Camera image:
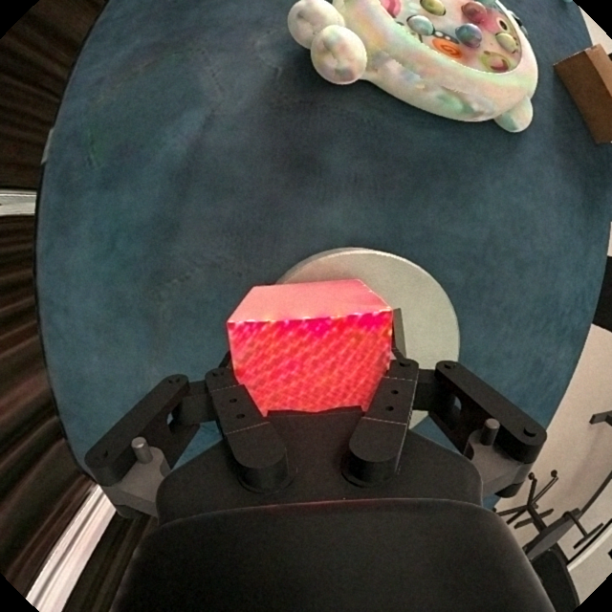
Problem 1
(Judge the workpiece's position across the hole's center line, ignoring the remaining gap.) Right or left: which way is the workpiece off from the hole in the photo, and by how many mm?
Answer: Left, 27 mm

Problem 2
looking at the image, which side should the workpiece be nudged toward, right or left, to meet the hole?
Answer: right

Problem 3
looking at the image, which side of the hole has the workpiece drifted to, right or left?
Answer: left

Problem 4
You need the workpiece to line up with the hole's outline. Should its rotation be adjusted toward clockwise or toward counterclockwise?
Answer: It should be adjusted toward counterclockwise.

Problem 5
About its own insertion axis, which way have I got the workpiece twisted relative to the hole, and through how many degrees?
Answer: Clockwise, through 10 degrees.

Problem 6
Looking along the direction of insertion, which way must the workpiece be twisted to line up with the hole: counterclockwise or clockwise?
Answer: counterclockwise

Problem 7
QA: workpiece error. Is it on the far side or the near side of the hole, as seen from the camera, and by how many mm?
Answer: Near side, 35 mm
